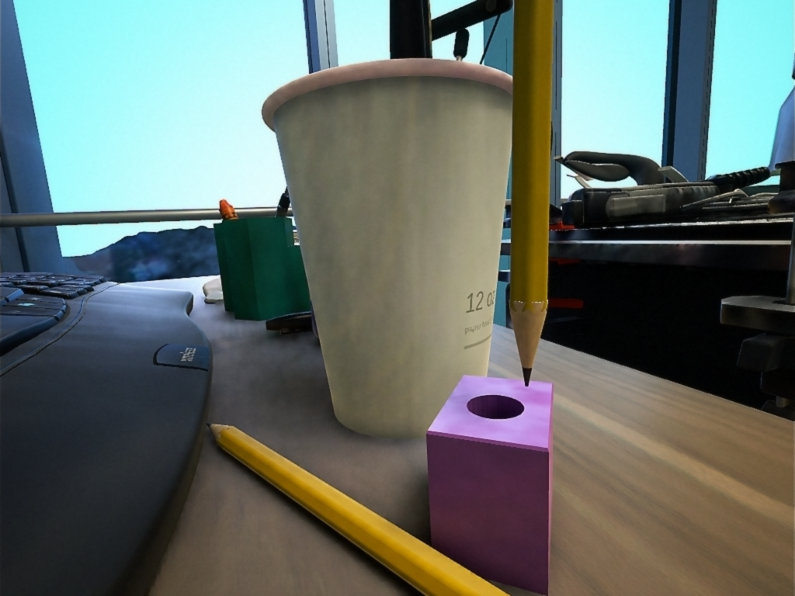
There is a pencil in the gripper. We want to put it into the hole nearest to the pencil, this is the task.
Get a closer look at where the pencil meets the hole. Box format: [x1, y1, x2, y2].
[430, 230, 660, 460]
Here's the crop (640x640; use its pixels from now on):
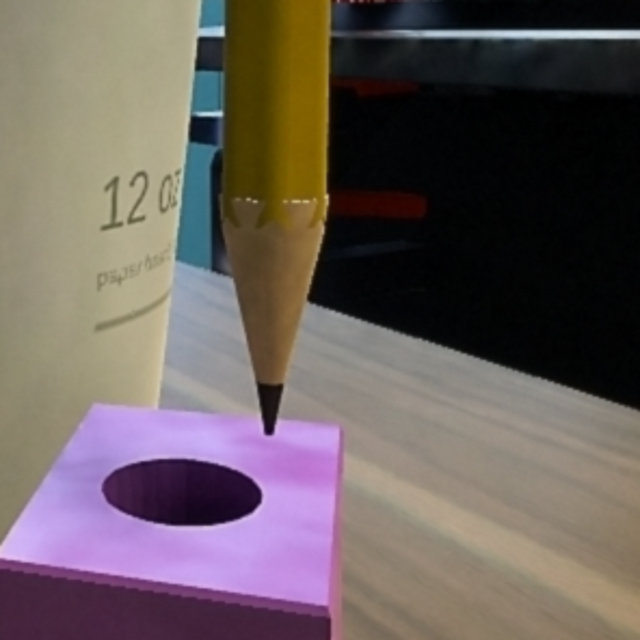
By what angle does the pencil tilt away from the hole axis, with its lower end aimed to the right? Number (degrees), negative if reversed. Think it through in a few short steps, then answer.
Lower end at (269, 434)
30 mm back along its center line: (276, 18)
If it were straight, that would be at (267, 18)
The difference has a component of 10.0 px to the right
At about 15.26 px/mm, that's 10.0 / 15.26 = 0.7 mm
Its rear end leans asin(0.7 / 30) = 1° that way, so its lower end points to the left
Answer: -1
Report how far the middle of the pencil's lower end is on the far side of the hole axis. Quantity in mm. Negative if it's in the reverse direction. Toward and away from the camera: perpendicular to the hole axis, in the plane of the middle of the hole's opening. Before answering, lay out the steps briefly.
Lower end at (269, 434), hole at (180, 490)
Gap along the axis ≈ 5.7 mm
Pushed straight in, it lands at (269, 508)
Its miss has a component of 12.1 px nearer to the camera
Scale that way ≈ 5.82 px/mm
Offset = 12.1 / 5.82 = 2.1 mm
Answer: -2.1
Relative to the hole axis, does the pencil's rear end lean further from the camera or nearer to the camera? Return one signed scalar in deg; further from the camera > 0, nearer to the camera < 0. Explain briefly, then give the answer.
If it were straight, the pencil would be seen about 68° from end-on
It's seen about 72° from end-on
Its rear end leans 72 - 68 = 4° further from the camera, so its lower end points nearer to the camera
Answer: 4
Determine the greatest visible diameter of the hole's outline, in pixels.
161
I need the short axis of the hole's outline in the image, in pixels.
68
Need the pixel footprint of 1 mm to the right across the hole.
13.4
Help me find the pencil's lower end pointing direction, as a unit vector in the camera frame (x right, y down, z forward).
[0.02, 0.99, 0.10]
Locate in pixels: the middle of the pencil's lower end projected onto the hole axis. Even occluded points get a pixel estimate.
(179, 419)
